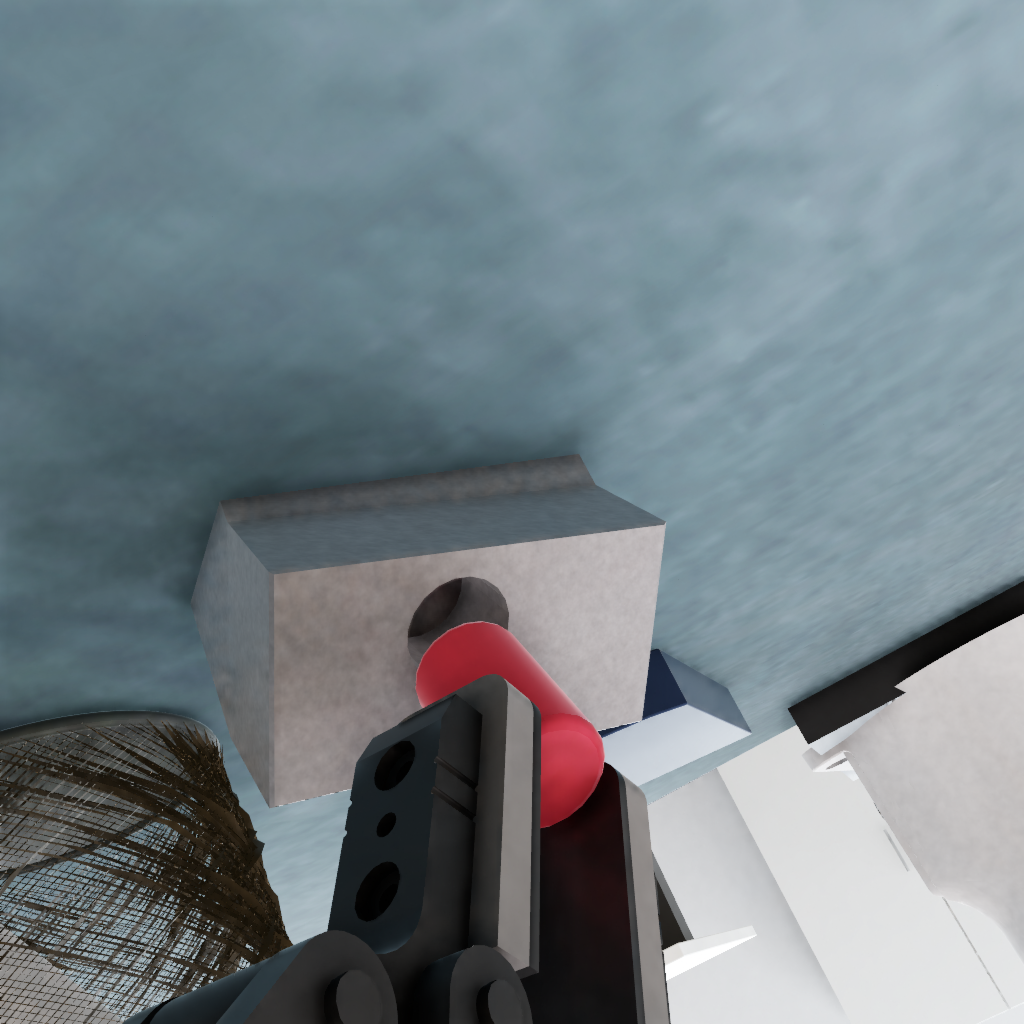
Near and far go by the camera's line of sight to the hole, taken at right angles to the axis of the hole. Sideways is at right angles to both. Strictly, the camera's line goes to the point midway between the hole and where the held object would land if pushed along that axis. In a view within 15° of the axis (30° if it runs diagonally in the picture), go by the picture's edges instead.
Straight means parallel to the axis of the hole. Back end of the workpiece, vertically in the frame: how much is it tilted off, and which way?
5.4°, down
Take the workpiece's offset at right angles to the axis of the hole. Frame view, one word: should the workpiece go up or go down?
up
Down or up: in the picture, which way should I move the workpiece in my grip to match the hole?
up
